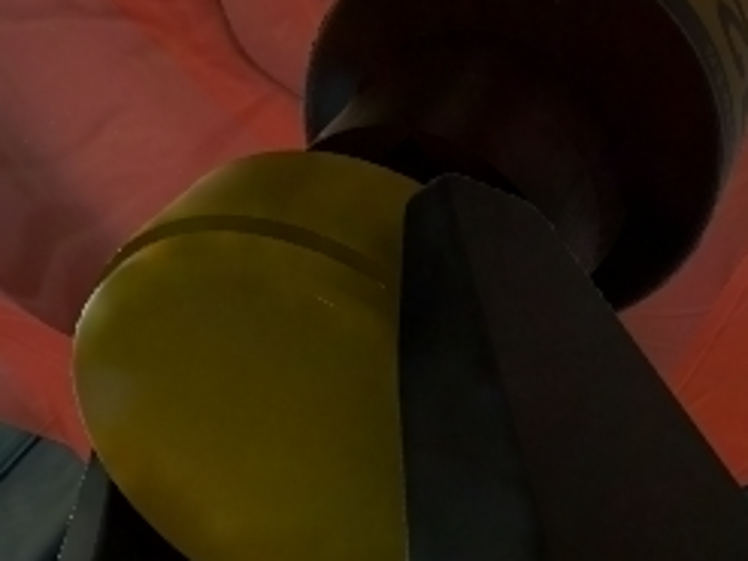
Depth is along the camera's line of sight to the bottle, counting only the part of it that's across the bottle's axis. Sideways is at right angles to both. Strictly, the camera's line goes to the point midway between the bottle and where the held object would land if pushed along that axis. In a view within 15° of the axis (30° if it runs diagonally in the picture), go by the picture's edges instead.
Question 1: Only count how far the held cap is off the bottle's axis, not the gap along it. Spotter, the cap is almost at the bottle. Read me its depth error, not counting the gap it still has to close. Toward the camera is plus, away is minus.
+3.4 mm
